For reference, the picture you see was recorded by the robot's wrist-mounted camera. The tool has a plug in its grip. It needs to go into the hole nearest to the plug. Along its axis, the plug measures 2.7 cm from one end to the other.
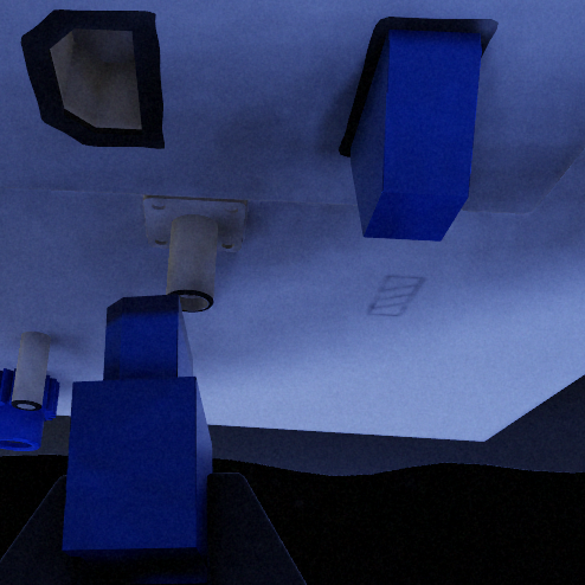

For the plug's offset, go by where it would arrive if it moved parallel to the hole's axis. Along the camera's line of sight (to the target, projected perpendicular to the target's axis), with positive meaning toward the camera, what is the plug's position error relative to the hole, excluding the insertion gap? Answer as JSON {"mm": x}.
{"mm": -5}
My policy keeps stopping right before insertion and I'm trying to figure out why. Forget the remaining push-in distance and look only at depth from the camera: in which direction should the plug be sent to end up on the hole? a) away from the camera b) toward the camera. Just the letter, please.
b
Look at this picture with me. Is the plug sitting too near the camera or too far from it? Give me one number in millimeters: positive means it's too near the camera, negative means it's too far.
-5 mm
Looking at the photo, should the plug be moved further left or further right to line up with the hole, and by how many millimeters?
Further left, 9 mm
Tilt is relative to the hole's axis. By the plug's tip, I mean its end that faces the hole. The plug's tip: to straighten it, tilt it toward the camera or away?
Toward, by 5.3°.
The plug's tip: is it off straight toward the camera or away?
Away, by 5.3°.
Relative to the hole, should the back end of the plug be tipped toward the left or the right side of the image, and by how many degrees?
Toward the left side, 3.2 degrees
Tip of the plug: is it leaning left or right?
Left.
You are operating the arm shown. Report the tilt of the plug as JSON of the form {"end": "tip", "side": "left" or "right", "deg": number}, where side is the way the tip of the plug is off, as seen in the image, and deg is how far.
{"end": "tip", "side": "left", "deg": 3.2}
